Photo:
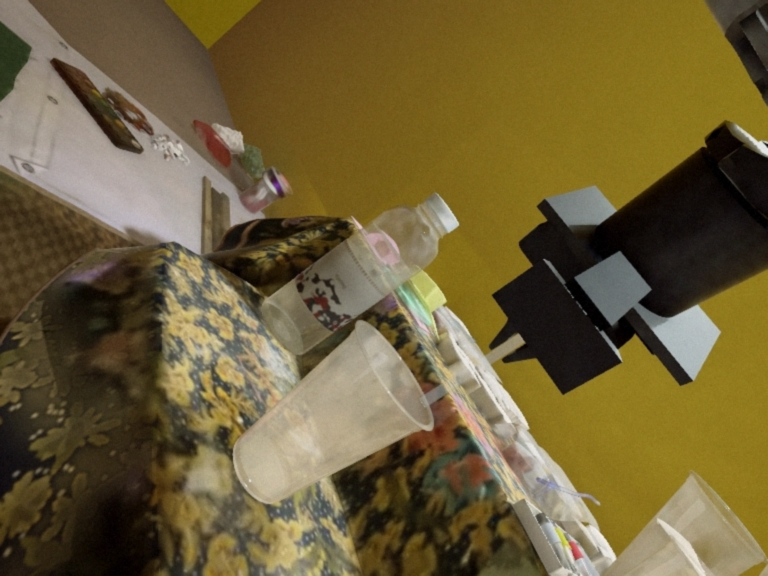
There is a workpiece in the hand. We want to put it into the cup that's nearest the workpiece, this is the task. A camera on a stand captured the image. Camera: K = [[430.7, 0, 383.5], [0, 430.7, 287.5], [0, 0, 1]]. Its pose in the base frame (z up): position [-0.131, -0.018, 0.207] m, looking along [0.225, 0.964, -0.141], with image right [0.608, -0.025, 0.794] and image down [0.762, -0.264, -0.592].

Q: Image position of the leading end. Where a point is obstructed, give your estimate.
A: (421,403)
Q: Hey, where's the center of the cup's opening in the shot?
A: (396,372)
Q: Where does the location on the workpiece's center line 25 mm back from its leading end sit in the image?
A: (453,382)
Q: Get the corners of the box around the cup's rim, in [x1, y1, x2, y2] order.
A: [360, 324, 431, 424]
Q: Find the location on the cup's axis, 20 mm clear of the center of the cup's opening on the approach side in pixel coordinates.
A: (421,354)
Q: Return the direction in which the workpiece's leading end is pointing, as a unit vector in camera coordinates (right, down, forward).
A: [-0.84, 0.47, -0.26]
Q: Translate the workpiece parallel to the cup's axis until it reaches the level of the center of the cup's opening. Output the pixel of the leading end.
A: (418,405)
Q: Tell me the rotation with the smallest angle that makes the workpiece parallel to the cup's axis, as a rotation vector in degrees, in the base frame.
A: [21, -13, 0]
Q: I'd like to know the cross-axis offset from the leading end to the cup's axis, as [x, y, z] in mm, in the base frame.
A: [-22.3, 11.0, 0.0]
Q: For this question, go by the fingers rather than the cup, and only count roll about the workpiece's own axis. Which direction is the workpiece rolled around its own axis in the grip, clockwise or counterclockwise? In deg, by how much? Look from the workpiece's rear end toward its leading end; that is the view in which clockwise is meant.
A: Can't tell exactly from this view: probably between 29° clockwise and 11° counterclockwise. I'd look again from closer, or from another side.
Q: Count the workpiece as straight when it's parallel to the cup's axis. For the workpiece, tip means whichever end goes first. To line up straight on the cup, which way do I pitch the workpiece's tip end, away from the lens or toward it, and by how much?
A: Away from the lens, 24°
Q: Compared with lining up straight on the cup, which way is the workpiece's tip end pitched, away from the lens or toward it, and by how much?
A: Toward the lens, 24°
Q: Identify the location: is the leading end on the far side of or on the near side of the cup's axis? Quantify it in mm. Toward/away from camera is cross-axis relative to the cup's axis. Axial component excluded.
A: Hard to tell from this view: somewhere between 7.0 mm to the near side and 5.0 mm to the far side. I'd look again from closer, or from another side.
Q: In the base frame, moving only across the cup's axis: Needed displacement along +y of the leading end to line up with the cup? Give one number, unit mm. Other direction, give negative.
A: +11.0
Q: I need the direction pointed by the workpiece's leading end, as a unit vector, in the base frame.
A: [-0.21, -0.36, -0.91]
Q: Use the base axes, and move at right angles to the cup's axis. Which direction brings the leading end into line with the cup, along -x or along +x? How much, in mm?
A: -x, 22.3 mm
